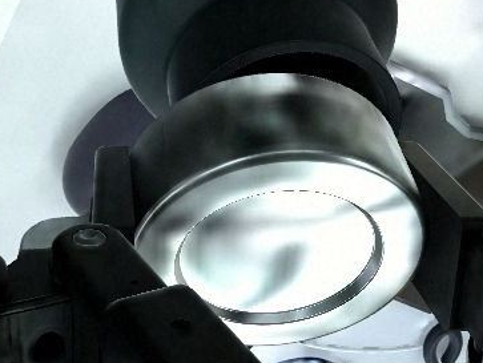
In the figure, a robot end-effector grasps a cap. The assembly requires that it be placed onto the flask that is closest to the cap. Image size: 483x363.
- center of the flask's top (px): [288, 135]
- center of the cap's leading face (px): [259, 178]
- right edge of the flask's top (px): [403, 104]
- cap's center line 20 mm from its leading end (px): [276, 254]
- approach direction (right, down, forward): [-0.04, -0.58, 0.81]
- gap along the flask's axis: 8 mm
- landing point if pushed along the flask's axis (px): [252, 151]
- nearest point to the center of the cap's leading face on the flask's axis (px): [297, 161]
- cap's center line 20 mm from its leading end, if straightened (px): [278, 252]
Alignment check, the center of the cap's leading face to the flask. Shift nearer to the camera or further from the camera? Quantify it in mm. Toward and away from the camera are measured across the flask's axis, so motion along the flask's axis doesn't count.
nearer, 2 mm
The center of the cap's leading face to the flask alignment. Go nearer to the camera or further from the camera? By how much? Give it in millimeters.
nearer, 2 mm
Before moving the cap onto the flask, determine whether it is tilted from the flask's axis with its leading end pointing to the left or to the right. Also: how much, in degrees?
right, 1°
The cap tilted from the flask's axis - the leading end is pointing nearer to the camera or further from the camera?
nearer
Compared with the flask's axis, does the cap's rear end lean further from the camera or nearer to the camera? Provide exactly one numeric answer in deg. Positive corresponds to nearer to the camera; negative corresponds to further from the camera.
-2
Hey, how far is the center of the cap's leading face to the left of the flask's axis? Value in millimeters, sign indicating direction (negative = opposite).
+8
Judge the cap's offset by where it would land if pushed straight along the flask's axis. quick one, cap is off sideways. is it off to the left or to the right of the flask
to the left
